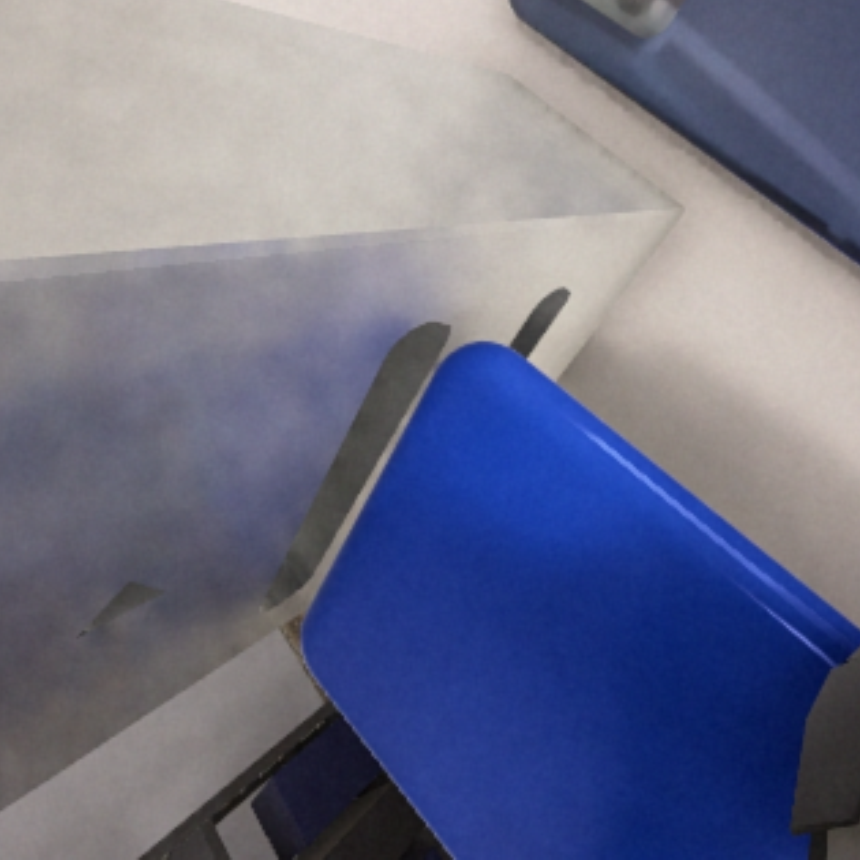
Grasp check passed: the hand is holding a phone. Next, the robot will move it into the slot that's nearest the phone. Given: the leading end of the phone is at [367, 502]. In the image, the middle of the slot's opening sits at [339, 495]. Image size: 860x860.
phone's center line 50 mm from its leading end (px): [611, 762]
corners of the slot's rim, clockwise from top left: [398, 330], [462, 314], [305, 587], [254, 620]
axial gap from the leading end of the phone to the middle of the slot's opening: 0.004 m
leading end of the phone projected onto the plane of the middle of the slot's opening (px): [353, 483]
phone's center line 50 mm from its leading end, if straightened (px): [583, 794]
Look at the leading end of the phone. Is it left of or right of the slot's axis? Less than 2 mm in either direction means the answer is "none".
right
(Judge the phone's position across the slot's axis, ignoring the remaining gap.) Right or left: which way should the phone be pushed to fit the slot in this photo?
It should be pushed to the left.
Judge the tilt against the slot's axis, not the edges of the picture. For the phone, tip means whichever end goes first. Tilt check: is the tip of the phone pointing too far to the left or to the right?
left
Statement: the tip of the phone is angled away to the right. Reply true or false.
false
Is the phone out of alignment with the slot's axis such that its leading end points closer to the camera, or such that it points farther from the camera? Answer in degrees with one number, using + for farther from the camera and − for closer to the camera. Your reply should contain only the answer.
2
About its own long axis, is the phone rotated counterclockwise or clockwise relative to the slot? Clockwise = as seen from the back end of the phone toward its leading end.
clockwise
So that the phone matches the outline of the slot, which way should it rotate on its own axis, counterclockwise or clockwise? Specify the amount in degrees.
counterclockwise, 7°
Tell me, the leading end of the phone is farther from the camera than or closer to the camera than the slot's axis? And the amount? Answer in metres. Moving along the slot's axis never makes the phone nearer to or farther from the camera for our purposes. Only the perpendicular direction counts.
0.000 m
